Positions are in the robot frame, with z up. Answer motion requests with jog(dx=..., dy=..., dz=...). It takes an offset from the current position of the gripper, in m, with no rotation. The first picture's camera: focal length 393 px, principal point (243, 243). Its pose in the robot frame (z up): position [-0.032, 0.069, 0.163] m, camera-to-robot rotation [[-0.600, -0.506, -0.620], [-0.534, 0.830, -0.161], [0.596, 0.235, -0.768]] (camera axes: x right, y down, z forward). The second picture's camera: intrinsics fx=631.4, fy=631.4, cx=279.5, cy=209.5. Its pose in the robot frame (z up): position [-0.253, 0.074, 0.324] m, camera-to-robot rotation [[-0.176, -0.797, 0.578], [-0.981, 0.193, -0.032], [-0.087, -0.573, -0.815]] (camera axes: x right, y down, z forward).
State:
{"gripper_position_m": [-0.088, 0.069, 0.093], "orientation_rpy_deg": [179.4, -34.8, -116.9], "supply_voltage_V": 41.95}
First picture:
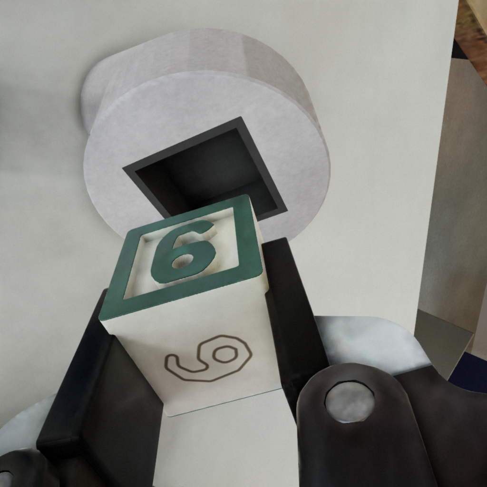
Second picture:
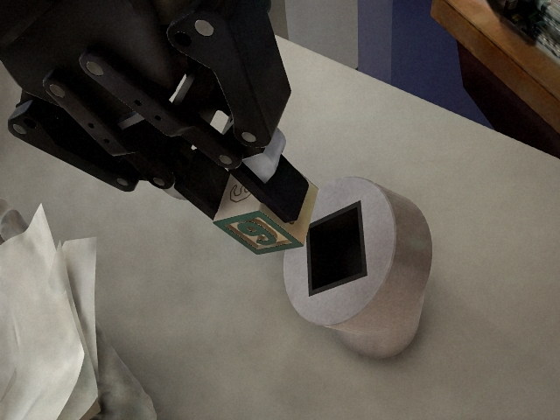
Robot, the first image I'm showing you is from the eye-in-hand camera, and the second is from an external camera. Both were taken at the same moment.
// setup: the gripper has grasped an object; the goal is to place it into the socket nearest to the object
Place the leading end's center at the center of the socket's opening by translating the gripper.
jog(dx=-0.004, dy=-0.021, dz=-0.025)
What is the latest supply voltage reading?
41.95 V
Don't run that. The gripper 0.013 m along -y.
jog(dx=0.000, dy=-0.013, dz=0.000)
